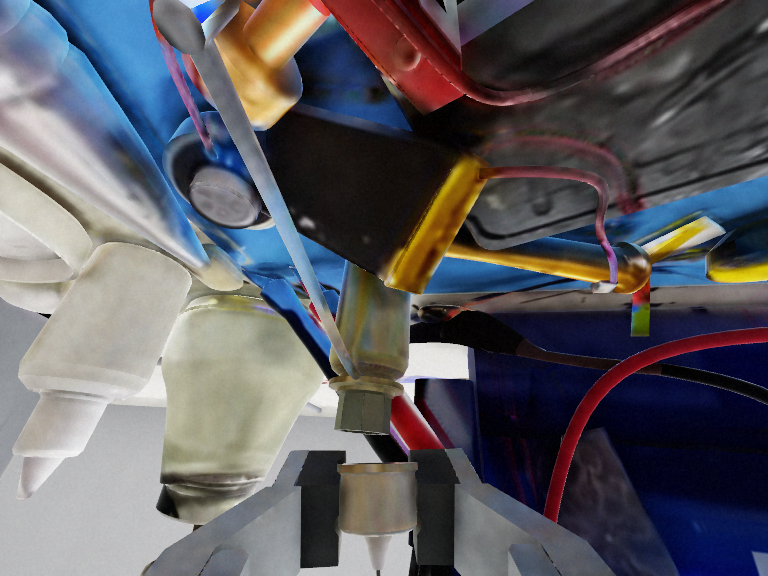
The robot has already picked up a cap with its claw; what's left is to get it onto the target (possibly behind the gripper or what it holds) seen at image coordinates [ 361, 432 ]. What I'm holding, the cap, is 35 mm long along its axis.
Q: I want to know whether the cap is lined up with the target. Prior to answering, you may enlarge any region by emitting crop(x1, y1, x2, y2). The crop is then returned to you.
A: crop(270, 326, 520, 576)
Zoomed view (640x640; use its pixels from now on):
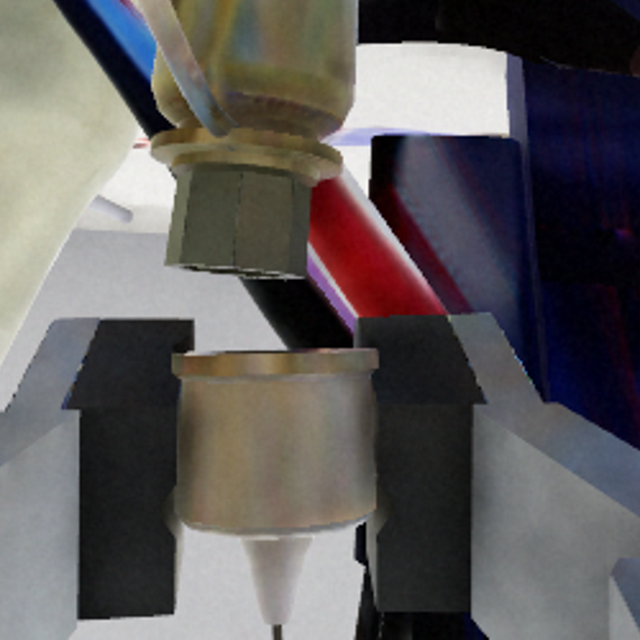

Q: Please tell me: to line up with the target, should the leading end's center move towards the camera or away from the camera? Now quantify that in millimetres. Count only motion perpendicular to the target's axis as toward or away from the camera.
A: Unclear from this view: somewhere between 5.0 mm towards and 11.0 mm away. I'd look again from closer, or from another side.

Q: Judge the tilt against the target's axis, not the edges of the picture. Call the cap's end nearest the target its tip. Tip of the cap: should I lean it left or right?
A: Right.
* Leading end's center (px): (275, 351)
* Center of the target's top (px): (235, 272)
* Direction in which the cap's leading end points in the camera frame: [-0.02, -0.87, 0.50]
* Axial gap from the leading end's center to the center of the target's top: 6.4 mm
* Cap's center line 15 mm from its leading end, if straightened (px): (260, 553)
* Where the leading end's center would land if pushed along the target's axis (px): (280, 277)
